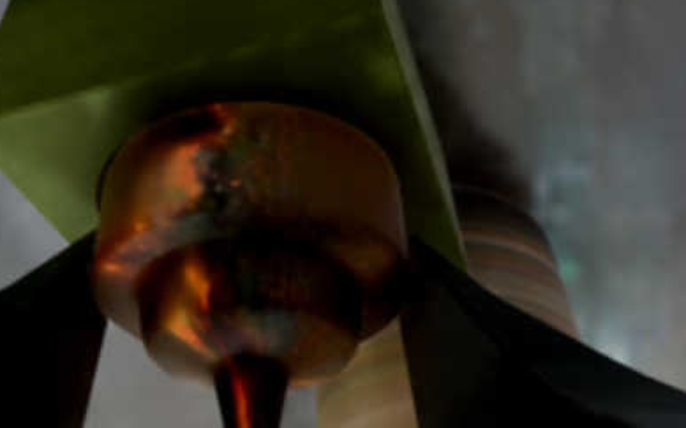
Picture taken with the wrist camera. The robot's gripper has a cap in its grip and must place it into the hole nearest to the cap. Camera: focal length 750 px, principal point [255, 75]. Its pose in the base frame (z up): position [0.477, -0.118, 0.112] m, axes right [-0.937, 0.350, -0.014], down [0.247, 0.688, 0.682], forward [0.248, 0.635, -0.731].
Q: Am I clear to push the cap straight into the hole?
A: No. Move the cap 2.6 mm left and 7.1 mm away from the camera. Then guide it straight in.

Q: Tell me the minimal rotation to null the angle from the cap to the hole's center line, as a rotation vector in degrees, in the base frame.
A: [2, -1, 0]

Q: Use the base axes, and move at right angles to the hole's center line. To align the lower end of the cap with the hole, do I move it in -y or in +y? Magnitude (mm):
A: +y, 5.7 mm

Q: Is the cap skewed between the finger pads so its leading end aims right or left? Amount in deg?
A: left, 1°

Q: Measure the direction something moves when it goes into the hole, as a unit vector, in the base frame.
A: [0.00, 0.00, -1.00]
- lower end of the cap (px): [251, 199]
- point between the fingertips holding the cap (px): [253, 225]
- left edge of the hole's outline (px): [96, 205]
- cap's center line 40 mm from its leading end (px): [248, 406]
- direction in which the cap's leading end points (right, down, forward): [0.01, -0.71, 0.71]
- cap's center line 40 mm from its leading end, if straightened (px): [247, 402]
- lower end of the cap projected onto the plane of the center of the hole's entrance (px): [252, 187]
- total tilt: 2°
